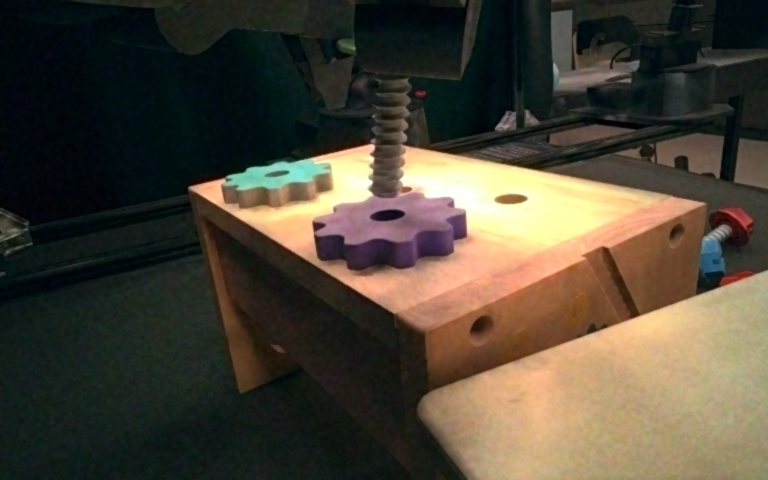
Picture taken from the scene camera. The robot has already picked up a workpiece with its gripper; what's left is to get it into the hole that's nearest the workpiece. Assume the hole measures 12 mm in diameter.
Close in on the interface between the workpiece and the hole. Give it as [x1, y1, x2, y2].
[260, 60, 470, 270]
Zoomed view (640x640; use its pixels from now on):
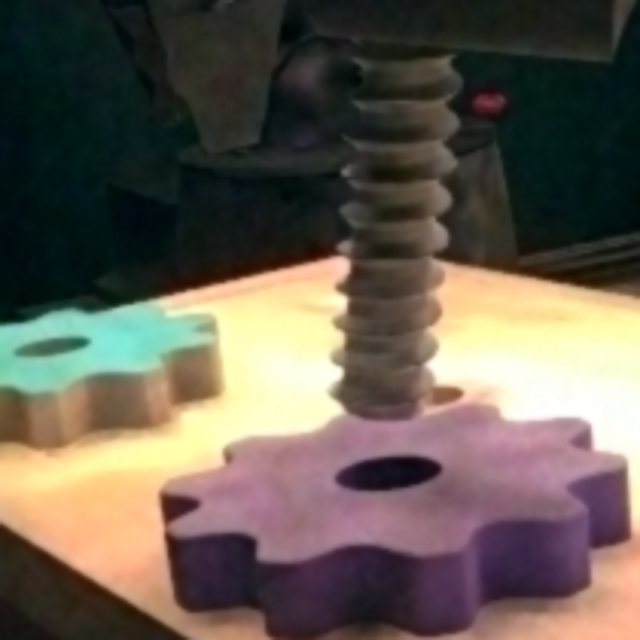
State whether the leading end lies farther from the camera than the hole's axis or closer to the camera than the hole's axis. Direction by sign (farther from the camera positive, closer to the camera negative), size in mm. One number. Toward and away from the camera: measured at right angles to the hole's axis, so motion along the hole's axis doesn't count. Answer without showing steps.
0
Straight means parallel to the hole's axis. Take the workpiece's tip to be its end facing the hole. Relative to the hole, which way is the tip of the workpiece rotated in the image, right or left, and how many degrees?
Left, 10 degrees
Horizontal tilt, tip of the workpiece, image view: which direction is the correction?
Right
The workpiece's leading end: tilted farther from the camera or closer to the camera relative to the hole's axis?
Farther
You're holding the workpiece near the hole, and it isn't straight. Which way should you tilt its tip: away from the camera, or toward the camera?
toward
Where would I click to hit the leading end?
(376, 406)
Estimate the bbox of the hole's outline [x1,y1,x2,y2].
[335, 455, 441, 490]
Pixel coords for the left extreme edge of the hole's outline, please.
(334, 478)
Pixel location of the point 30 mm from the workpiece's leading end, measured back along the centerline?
(397, 135)
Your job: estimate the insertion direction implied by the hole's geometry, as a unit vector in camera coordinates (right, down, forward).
[0.10, 0.93, 0.36]
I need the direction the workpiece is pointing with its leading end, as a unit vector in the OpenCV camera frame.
[-0.07, 0.89, 0.45]
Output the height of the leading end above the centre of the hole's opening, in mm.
8 mm
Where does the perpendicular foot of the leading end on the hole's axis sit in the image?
(381, 405)
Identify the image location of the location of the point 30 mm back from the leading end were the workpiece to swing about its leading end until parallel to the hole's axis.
(346, 130)
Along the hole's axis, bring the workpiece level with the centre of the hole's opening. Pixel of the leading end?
(383, 473)
